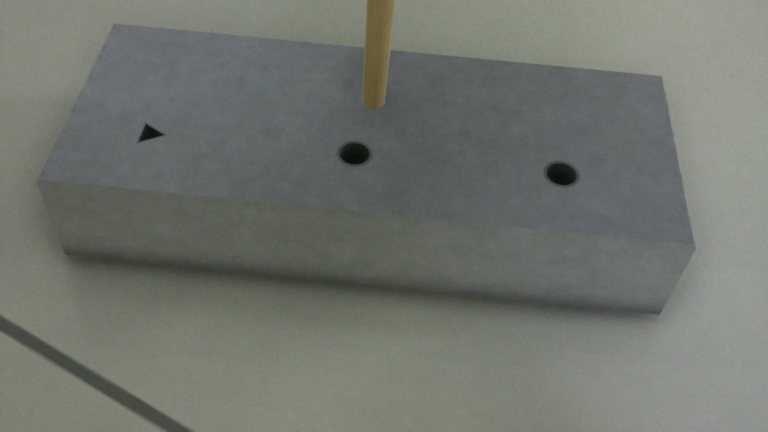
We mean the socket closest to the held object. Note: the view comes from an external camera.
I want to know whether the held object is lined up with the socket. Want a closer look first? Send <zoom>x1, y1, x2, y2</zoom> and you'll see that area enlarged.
<zoom>240, 0, 480, 240</zoom>
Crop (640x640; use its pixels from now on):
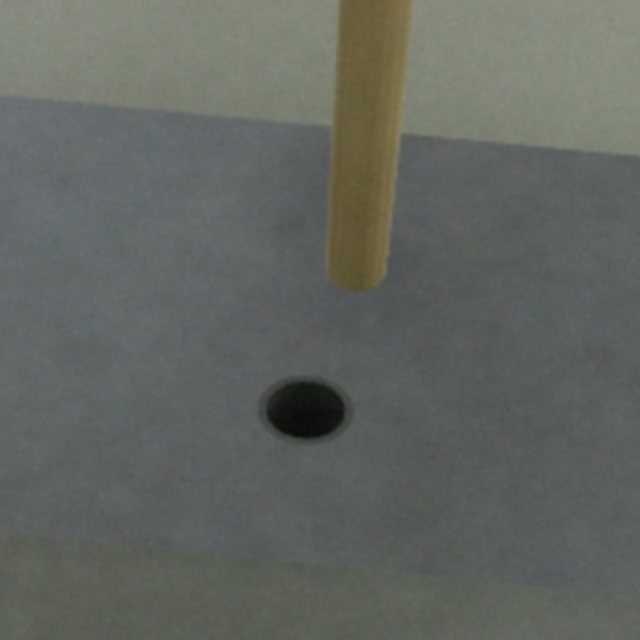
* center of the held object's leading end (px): (355, 271)
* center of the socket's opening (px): (305, 409)
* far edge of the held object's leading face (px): (356, 246)
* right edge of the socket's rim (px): (345, 411)
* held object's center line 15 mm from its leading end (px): (364, 154)
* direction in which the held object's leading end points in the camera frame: [-0.06, 0.47, 0.88]
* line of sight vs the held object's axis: 36°
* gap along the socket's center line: 10 mm
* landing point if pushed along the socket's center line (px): (351, 356)
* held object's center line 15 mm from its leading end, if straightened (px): (363, 124)
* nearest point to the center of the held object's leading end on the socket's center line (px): (308, 324)
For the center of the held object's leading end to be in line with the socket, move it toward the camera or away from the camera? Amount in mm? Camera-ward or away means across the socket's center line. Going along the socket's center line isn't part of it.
6 mm toward
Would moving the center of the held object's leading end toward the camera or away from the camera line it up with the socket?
toward
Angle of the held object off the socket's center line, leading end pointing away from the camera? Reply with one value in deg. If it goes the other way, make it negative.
12
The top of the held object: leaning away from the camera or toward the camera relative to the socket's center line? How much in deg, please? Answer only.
12° toward
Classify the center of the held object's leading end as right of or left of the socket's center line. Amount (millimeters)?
4 mm right
